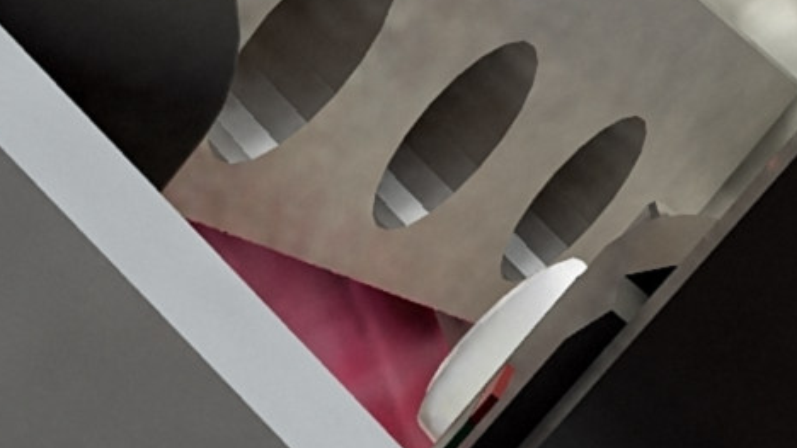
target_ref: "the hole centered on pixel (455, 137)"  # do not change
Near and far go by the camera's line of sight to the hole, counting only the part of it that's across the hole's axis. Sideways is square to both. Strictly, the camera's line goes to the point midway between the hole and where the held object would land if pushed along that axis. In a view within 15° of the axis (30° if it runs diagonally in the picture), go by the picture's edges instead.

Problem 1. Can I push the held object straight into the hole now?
No. Swing the held object's back end 9.7° nearer to the camera, pivoting on its leading end. Shift the held object 12.0 mm to the right and 5.5 mm nearer to the camera. Then slide it straight in.

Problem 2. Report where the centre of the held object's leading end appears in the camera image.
(492, 334)

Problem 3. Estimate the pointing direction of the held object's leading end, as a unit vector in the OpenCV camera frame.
[-0.63, -0.68, 0.37]

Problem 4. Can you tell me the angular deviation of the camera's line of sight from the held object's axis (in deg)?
68.1

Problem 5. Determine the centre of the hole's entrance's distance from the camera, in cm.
17.8 cm

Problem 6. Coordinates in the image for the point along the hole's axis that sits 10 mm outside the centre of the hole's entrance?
(507, 189)

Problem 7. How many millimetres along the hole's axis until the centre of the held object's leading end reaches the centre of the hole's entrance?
18.5 mm

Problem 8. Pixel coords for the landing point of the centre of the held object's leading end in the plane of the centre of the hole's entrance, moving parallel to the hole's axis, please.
(398, 232)

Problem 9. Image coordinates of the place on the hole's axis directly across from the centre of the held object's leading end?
(554, 236)
